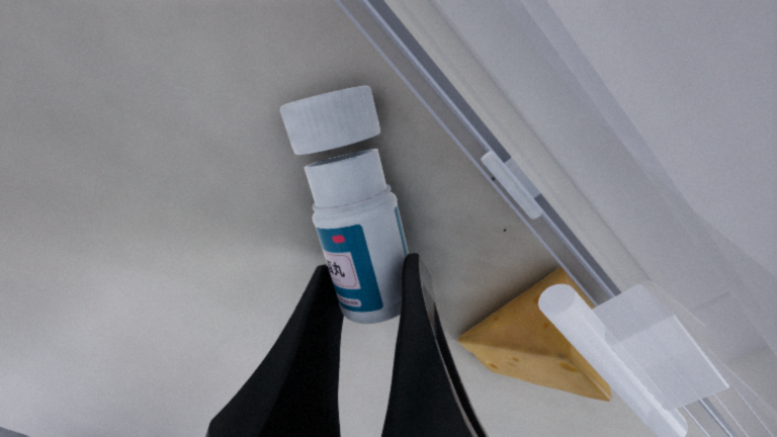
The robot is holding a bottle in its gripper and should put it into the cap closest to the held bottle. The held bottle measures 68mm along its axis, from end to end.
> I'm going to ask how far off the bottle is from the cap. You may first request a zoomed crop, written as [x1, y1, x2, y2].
[200, 70, 430, 300]
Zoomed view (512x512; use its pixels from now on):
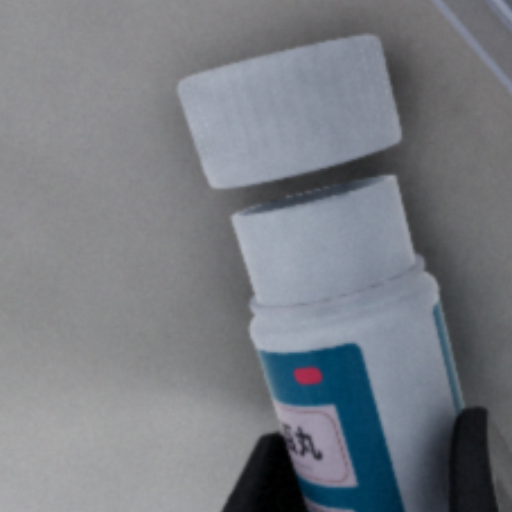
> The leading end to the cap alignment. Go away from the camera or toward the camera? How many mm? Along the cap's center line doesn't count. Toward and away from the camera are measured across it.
Unclear from this view: probably between 10.0 mm toward and 8.0 mm away. A closer look or another angle would help.
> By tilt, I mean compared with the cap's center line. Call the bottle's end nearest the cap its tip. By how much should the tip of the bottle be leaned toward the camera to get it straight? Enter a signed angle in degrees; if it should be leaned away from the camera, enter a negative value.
4°
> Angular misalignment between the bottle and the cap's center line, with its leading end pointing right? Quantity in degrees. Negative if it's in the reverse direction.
1
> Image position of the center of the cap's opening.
x=307, y=161
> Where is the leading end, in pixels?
x=314, y=195
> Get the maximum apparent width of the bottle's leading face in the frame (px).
169 px
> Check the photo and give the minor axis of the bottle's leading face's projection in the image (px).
12 px
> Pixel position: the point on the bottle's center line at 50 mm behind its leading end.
x=380, y=436
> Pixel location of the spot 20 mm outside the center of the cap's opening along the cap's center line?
x=336, y=264
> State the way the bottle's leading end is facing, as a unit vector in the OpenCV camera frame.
[-0.22, -0.93, -0.29]
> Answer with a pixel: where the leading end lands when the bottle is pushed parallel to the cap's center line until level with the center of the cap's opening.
x=304, y=162
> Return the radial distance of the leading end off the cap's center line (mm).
1.8 mm
